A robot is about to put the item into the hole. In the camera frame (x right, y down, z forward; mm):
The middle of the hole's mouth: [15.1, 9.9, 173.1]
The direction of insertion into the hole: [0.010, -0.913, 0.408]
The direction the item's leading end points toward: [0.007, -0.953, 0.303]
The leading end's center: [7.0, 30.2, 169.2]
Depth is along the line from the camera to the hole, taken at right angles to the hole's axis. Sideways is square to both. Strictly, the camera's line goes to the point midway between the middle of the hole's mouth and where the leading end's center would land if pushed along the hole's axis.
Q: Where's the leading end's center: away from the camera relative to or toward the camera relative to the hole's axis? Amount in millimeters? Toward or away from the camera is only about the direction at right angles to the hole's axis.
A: Away, 4.2 mm
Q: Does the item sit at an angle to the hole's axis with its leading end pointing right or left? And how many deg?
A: Right, 0.3°
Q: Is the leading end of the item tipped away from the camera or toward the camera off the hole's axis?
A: Toward
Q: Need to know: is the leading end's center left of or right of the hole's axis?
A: Left
